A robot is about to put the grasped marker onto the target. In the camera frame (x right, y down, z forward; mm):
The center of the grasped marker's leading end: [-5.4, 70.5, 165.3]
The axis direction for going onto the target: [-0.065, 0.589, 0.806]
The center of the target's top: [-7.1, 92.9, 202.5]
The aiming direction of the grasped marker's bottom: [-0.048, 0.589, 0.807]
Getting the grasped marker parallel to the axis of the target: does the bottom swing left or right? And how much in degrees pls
1.0 degrees left
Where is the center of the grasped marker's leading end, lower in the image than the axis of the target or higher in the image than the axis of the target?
lower
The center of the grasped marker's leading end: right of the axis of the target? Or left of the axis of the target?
left
